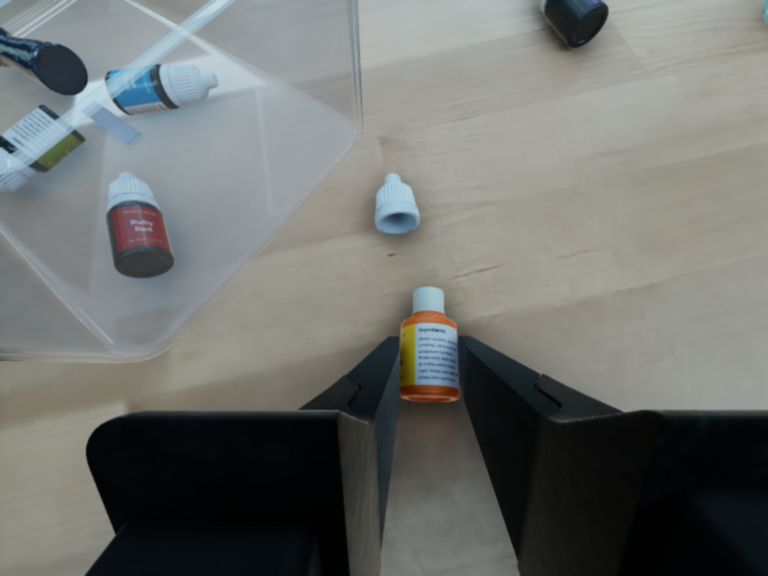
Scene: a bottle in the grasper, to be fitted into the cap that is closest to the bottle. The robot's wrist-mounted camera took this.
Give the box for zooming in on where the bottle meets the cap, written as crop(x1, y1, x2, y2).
crop(270, 160, 570, 460)
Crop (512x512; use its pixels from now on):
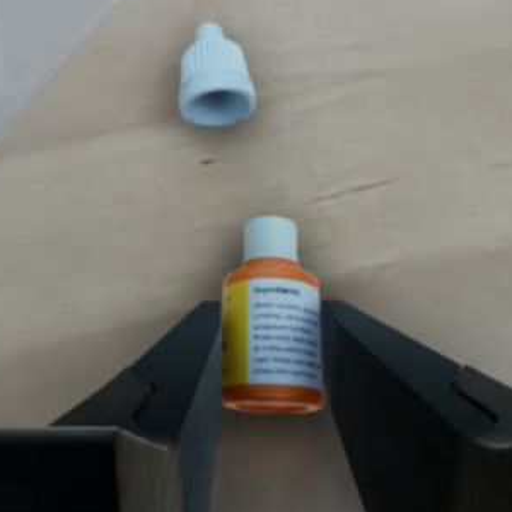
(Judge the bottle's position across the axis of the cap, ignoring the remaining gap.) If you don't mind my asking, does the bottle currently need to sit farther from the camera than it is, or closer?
closer
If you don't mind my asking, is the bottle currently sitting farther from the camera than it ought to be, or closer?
farther
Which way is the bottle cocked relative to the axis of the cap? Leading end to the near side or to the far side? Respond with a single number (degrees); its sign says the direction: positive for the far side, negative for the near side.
+6.0
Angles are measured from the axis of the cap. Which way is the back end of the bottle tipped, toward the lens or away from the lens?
Toward the lens
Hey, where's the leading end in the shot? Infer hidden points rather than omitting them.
x=270, y=227
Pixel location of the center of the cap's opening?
x=218, y=108
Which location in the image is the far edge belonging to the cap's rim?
x=221, y=124
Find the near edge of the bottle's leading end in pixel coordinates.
x=269, y=216
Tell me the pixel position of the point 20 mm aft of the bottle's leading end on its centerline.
x=270, y=321
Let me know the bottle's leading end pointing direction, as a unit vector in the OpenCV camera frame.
[0.05, -0.90, 0.43]
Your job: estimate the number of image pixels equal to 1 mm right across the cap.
4.5
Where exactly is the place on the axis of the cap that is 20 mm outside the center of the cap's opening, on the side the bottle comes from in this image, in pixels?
x=228, y=190
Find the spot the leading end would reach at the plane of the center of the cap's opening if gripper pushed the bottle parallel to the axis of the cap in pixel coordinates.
x=252, y=108
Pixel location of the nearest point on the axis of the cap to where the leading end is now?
x=232, y=228
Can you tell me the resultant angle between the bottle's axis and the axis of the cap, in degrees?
9.4
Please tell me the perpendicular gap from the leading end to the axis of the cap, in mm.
8.0
